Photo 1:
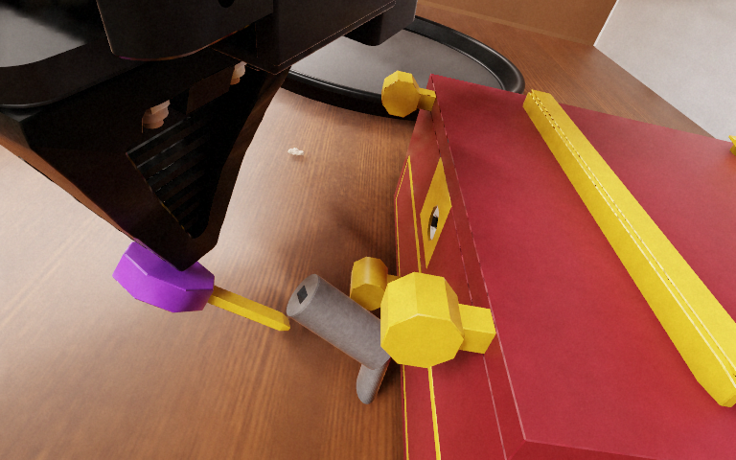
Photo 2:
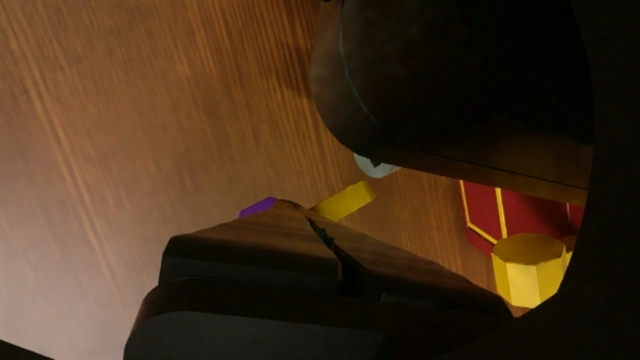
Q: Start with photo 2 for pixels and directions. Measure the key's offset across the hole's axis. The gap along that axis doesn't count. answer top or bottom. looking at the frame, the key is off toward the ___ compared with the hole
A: bottom
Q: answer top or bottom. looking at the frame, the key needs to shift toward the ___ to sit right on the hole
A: top
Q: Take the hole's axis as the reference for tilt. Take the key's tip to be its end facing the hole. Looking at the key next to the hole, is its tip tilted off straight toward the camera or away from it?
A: Its tip is tilted off toward the camera.
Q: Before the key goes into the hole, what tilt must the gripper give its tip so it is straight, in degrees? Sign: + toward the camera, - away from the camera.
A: -11°
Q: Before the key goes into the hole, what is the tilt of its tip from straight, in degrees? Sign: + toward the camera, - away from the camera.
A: +11°
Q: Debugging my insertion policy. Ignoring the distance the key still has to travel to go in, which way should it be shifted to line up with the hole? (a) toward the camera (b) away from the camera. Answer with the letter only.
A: a
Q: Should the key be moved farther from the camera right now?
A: No
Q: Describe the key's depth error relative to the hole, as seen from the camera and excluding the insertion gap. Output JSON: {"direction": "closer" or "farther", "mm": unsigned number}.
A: {"direction": "farther", "mm": 7.5}
